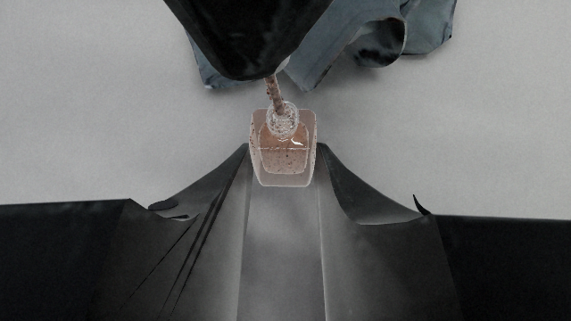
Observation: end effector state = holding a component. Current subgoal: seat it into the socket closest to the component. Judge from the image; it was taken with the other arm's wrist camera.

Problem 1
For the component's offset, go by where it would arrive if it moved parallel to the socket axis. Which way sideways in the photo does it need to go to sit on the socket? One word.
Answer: right
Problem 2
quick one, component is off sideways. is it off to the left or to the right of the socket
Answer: to the left
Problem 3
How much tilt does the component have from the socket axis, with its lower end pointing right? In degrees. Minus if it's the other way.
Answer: 9.9
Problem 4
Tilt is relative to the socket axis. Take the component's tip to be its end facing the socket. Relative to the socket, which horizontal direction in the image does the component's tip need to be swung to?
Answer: Left
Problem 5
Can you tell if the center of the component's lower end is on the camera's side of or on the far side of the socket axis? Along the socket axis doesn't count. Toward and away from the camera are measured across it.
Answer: camera's side
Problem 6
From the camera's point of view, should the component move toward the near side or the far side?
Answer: Toward the far side.
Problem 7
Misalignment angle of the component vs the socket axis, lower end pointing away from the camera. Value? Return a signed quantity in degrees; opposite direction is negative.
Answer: -0.4
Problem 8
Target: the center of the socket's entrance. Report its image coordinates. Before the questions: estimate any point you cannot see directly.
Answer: [282, 111]
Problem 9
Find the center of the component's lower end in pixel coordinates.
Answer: [280, 112]
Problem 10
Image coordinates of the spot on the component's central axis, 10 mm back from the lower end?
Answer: [273, 93]
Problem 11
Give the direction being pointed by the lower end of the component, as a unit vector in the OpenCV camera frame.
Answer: [0.17, 0.45, 0.88]
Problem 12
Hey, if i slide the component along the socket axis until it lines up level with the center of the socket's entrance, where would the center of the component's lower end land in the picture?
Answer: [280, 117]
